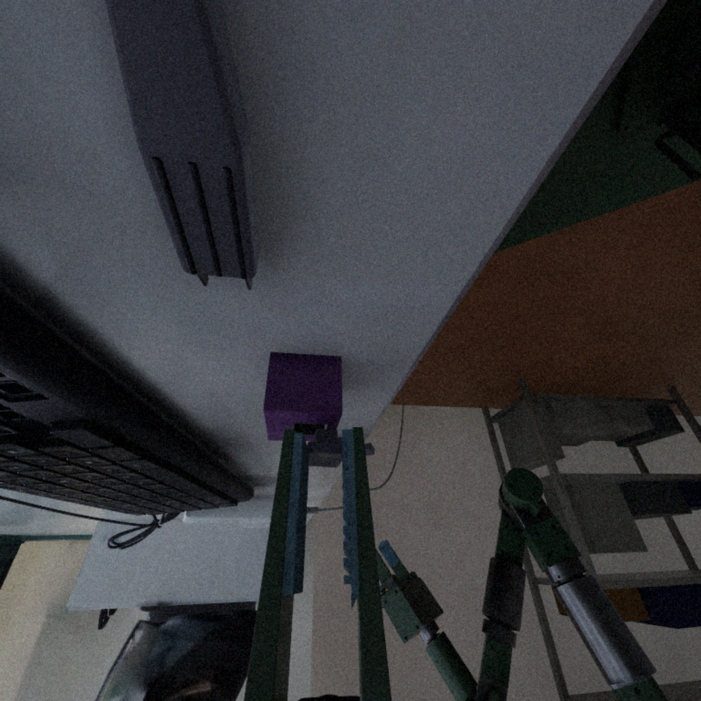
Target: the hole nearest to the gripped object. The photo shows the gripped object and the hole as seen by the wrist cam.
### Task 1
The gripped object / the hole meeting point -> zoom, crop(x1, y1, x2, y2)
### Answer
crop(260, 370, 370, 480)
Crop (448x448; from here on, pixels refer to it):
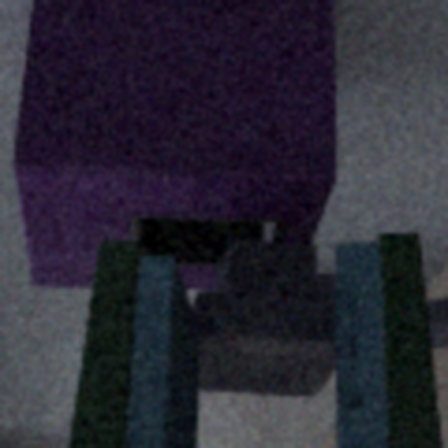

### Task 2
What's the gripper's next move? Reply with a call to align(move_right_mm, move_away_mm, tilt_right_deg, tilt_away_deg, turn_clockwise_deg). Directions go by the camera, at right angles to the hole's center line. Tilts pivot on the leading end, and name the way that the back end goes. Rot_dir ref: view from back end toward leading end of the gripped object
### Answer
align(-6.3, 0.0, 1, 6, -6)

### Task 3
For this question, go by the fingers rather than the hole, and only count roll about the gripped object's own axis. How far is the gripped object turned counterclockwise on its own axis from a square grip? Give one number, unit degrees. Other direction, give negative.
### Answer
-15
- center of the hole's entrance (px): (205, 243)
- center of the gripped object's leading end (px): (265, 260)
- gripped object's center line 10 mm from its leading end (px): (263, 354)
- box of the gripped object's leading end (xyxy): [216, 238, 316, 280]
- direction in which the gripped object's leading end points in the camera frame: [-0.03, -0.78, 0.63]
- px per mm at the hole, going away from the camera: 3.2
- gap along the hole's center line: 1.8 mm
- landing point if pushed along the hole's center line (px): (265, 243)
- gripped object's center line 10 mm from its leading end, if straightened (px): (264, 357)
